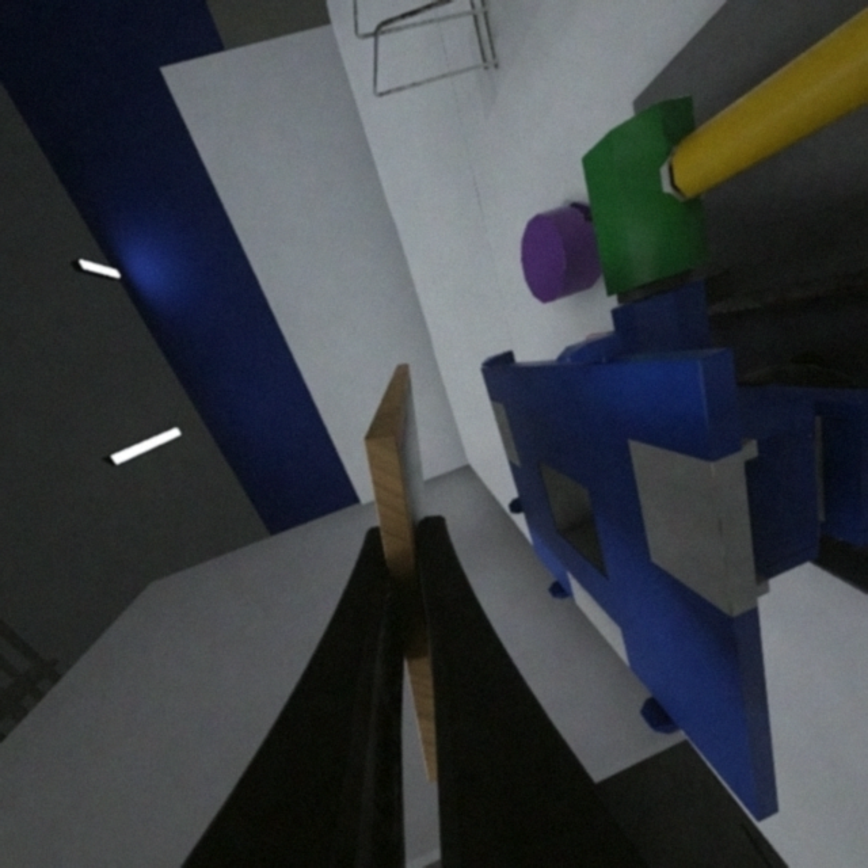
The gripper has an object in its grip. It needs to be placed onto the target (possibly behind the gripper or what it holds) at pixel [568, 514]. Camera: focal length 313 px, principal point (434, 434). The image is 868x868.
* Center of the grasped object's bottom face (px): (423, 516)
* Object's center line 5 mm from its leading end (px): (411, 518)
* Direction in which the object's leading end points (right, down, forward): [0.99, -0.11, 0.02]
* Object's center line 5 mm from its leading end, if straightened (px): (411, 521)
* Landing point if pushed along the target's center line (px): (535, 472)
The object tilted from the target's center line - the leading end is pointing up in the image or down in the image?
Down
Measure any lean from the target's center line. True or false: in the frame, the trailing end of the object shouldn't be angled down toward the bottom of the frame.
False
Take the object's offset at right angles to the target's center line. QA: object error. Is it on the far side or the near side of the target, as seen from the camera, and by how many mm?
Far side, 12.6 mm
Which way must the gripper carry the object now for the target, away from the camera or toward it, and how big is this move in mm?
Toward the camera, 12.6 mm.
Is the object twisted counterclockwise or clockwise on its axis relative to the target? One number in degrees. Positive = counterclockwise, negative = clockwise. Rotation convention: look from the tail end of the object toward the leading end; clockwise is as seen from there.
-7
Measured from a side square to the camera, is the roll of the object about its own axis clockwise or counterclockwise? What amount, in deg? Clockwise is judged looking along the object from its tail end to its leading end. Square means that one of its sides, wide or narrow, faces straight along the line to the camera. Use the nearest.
Clockwise, 34°
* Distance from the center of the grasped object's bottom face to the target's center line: 22.8 mm
